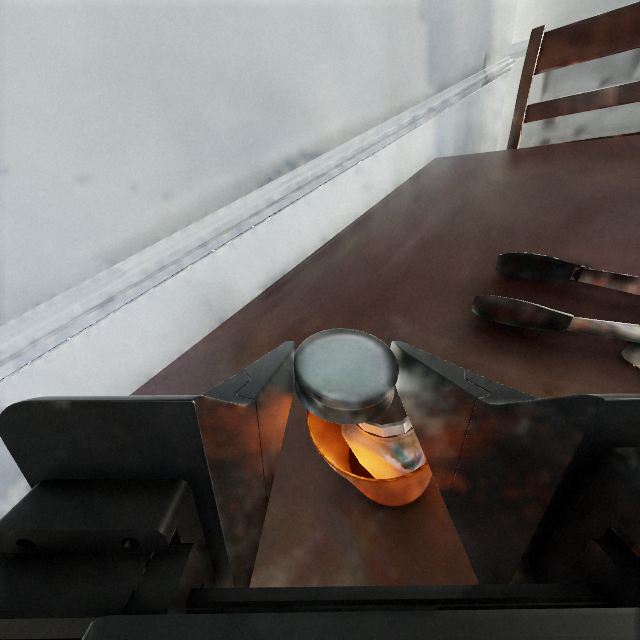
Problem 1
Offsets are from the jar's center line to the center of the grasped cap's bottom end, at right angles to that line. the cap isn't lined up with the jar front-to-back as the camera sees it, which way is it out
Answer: forward, toward the camera

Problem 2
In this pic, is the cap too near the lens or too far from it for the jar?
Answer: Too near

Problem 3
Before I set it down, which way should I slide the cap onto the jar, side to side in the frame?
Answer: Right

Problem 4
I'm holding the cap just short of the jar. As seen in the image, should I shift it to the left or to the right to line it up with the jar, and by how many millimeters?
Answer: To the right, 15.2 mm

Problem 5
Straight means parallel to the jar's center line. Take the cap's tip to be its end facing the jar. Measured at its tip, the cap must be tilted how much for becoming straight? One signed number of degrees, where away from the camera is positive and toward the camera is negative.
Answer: +6°

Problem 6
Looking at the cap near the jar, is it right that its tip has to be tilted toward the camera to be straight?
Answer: No

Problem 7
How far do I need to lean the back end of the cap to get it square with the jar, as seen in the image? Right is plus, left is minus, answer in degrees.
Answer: -17°
